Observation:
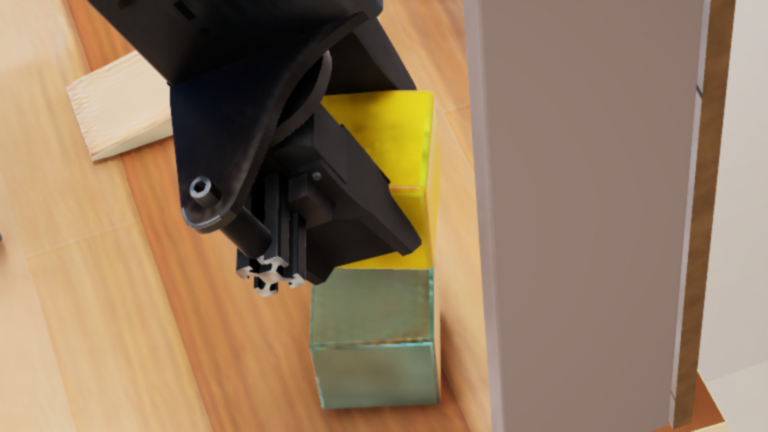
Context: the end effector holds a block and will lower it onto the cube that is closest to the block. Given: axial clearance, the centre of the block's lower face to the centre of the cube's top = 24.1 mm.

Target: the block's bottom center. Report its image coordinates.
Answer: (374, 219)
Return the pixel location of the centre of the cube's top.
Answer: (371, 291)
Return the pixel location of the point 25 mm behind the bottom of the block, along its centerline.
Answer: (364, 149)
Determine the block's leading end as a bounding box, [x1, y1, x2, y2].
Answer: [304, 169, 441, 272]
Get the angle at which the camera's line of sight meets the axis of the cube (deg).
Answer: 35°
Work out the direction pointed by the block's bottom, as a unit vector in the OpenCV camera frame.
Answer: [0.08, 0.60, 0.79]
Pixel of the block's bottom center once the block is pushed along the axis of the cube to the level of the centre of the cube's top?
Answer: (382, 280)
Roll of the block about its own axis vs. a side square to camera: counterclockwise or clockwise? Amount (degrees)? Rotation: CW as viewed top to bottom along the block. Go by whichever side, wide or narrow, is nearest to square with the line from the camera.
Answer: clockwise, 11°
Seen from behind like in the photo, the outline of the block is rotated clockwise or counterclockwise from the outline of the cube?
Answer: clockwise
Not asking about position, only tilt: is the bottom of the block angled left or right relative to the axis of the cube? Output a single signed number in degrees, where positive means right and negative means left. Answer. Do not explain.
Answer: 0
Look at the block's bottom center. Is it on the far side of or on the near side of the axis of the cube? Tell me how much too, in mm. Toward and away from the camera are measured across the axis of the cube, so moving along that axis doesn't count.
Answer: far side, 3 mm
